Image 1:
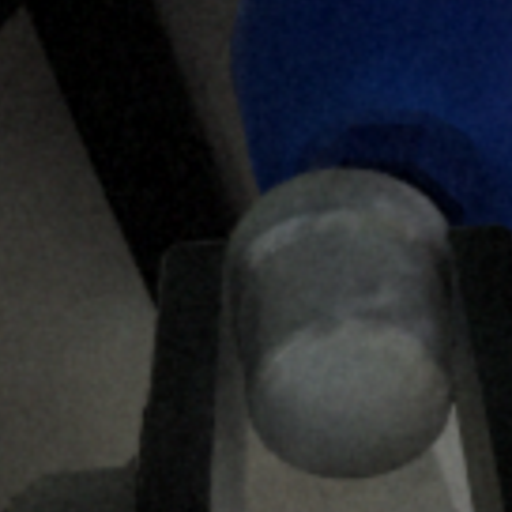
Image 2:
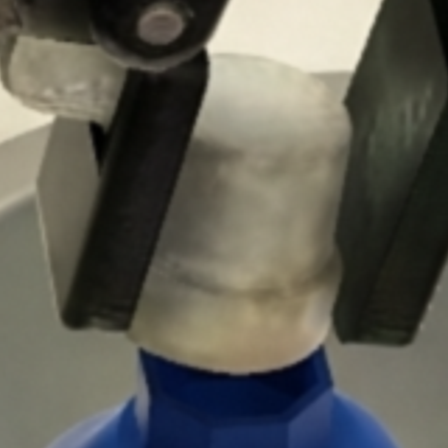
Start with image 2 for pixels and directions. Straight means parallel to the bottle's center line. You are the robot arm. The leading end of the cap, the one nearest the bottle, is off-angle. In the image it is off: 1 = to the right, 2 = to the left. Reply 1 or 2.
2
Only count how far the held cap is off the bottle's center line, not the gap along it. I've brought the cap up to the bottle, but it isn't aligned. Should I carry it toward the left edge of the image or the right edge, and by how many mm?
The right edge, 3.2 mm
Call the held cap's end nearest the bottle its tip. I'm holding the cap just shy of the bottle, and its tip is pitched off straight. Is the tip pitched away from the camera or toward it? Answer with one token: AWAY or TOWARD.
TOWARD
